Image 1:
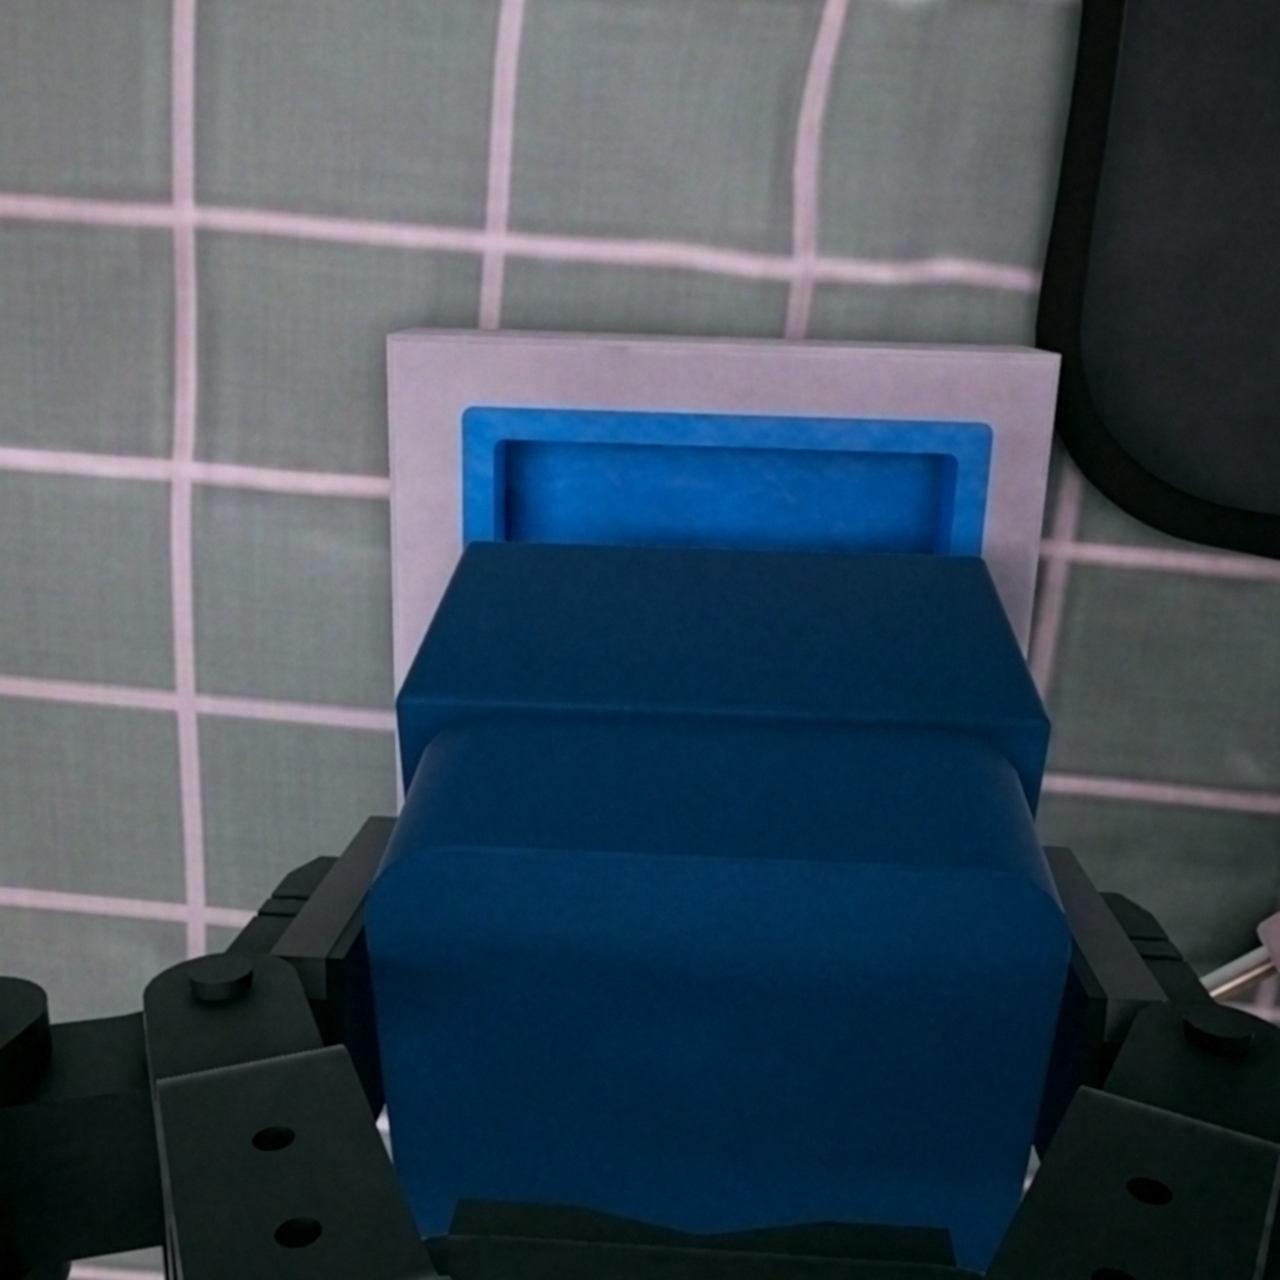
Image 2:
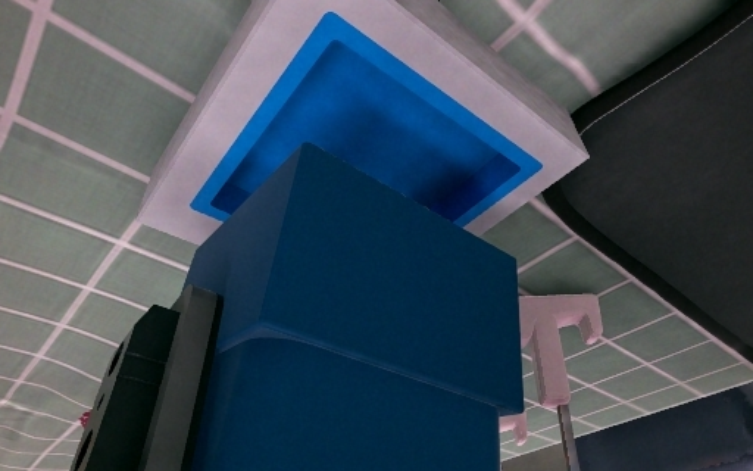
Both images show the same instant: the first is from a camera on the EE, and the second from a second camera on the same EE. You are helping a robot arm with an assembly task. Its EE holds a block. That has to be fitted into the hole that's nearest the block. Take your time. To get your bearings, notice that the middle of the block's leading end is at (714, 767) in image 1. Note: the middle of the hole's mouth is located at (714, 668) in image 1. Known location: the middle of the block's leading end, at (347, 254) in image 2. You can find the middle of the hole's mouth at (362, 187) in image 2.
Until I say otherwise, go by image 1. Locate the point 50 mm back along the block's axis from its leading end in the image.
(707, 1044)

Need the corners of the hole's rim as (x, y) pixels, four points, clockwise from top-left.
(493, 438), (959, 454), (918, 880), (494, 863)

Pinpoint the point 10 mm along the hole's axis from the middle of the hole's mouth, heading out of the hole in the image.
(716, 690)

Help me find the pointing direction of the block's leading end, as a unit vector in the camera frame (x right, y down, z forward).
[0.07, -0.46, 0.88]

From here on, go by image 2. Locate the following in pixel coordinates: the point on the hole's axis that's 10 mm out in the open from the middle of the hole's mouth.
(363, 212)

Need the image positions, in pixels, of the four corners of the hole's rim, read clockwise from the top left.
(334, 37), (522, 168), (380, 278), (208, 205)

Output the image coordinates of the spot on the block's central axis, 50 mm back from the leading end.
(316, 454)

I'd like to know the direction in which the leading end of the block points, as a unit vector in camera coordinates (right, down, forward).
[0.11, -0.84, 0.52]

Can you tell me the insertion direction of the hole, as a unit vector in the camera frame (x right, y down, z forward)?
[-0.04, -0.76, 0.65]

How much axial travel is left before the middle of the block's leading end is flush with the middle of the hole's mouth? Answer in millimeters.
19.8 mm

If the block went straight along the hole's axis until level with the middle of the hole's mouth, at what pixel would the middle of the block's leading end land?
(347, 202)

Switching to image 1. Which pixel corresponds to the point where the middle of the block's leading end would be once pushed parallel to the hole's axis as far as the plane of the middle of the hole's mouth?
(712, 718)

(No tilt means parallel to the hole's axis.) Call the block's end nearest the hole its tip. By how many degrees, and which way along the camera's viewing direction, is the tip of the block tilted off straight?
12° toward the camera

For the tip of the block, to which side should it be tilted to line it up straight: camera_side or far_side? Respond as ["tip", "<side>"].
["tip", "far_side"]

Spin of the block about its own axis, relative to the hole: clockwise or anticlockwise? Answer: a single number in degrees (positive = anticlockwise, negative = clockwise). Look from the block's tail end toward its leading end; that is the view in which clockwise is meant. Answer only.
1

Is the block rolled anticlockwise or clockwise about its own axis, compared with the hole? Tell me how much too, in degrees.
Anticlockwise, 1°

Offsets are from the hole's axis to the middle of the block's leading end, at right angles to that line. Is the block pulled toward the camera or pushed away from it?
pushed

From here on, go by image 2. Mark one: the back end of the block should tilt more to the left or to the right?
right
